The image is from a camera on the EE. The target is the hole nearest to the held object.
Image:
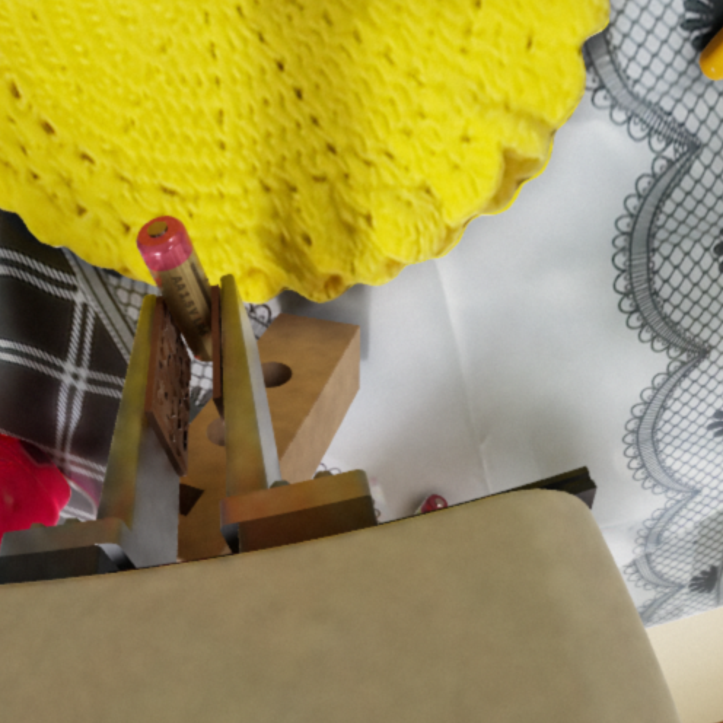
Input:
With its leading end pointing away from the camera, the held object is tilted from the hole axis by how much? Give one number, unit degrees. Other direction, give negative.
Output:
17
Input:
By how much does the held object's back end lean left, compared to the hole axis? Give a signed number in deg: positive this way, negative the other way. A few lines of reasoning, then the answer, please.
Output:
Leading end at [212, 345]
50 mm back along its center line: [157, 227]
If it were straight, that would be at [191, 193]
The difference has a component of 37.1 px left
At about 3.75 px/mm, that's 37.1 / 3.75 = 9.9 mm
Its back end leans asin(9.9 / 50) = 11° that way, so its leading end points right
=> 11
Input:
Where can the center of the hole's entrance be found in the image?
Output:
[229, 430]
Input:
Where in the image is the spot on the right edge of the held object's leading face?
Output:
[234, 339]
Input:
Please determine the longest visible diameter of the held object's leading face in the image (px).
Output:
44 px
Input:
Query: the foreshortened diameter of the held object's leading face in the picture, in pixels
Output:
33 px
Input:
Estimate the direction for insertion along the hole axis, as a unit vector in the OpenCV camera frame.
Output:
[0.12, 0.86, 0.50]
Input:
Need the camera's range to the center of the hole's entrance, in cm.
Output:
21.9 cm
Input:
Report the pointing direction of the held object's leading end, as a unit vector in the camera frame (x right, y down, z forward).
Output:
[0.29, 0.64, 0.71]
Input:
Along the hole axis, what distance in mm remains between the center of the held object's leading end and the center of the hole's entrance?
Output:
35.6 mm
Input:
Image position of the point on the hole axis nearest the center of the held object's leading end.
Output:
[217, 344]
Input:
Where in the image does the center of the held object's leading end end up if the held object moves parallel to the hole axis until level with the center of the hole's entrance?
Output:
[225, 432]
